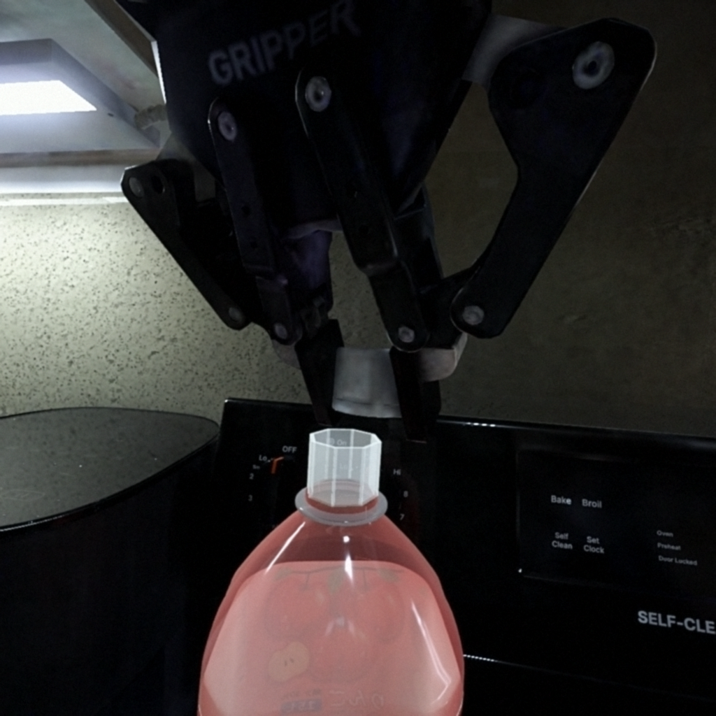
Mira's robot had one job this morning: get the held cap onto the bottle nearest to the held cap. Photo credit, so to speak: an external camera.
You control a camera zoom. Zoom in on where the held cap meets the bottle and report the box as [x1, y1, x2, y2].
[260, 290, 460, 490]
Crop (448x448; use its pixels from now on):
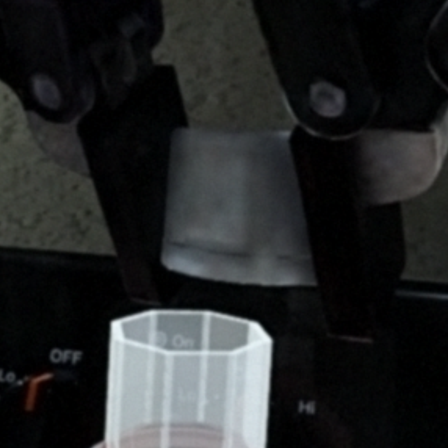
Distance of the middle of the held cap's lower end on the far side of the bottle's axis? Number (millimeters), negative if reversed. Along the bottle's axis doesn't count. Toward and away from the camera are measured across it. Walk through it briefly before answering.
Leading end at (254, 268), bottle at (190, 329)
Gap along the axis ≈ 9.1 mm
Pushed straight on, it lands at (251, 322)
Its miss has a component of 11.4 px to the far side
Scale that way ≈ 1.56 px/mm
Offset = 11.4 / 1.56 = 7.3 mm
Answer: 7.3
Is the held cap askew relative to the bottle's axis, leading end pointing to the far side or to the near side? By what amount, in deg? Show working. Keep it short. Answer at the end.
If it were straight, the held cap would be seen about 80° from end-on
It's seen about 81° from end-on
Its top leans 81 - 80 = 1° to the far side, so its leading end points to the near side
Answer: near side, 1°
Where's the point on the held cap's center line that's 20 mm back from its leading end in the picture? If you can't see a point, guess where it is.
(260, 149)
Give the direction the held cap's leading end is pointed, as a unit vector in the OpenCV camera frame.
[-0.05, 1.00, 0.02]
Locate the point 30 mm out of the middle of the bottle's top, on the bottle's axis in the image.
(201, 142)
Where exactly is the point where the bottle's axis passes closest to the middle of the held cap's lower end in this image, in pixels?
(193, 273)
